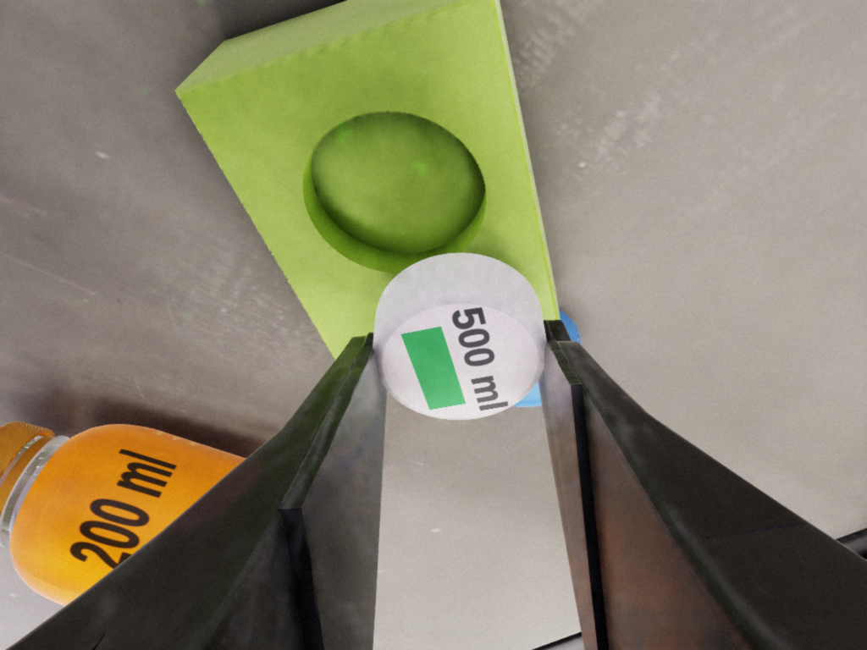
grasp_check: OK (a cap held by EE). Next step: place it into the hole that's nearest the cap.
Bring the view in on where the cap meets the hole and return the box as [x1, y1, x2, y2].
[220, 30, 760, 570]
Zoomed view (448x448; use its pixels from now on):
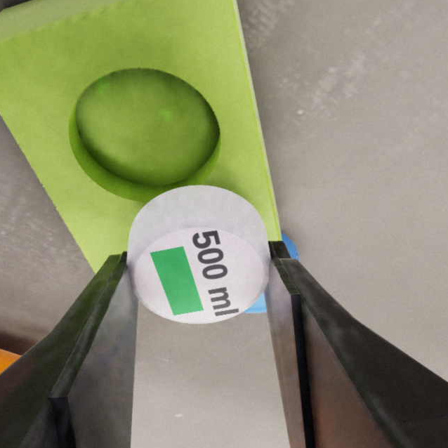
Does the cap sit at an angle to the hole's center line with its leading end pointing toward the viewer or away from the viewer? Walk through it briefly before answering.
If it were straight, the cap would be seen about 43° from end-on
It's seen about 39° from end-on
Its back end leans 43 - 39 = 4° toward the viewer, so its leading end points away from the viewer
Answer: Away
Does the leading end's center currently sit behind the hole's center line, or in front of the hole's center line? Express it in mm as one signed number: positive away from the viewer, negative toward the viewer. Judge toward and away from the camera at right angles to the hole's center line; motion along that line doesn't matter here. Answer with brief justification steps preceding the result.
Leading end at (197, 243), hole at (144, 142)
Gap along the axis ≈ 14.0 mm
Pushed straight in, it lands at (198, 206)
Its miss has a component of 57.4 px away from the viewer
Scale that way ≈ 3.33 px/mm
Offset = 57.4 / 3.33 = 17.2 mm
Answer: 17.2
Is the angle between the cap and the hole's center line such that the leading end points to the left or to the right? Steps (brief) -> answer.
Leading end at (197, 243)
10 mm back along its center line: (198, 271)
If it were straight, that would be at (196, 274)
The difference has a component of 2.0 px to the right
At about 4.48 px/mm, that's 2.0 / 4.48 = 0.4 mm
Its back end leans asin(0.4 / 10) = 2° that way, so its leading end points to the left
Answer: Left
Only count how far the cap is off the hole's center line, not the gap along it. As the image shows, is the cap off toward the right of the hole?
Yes
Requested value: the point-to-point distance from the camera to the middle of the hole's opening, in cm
11.4 cm
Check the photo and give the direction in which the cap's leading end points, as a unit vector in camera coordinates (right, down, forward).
[0.01, -0.63, 0.78]
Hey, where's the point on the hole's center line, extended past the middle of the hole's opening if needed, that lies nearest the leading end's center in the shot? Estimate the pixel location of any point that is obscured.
(137, 177)
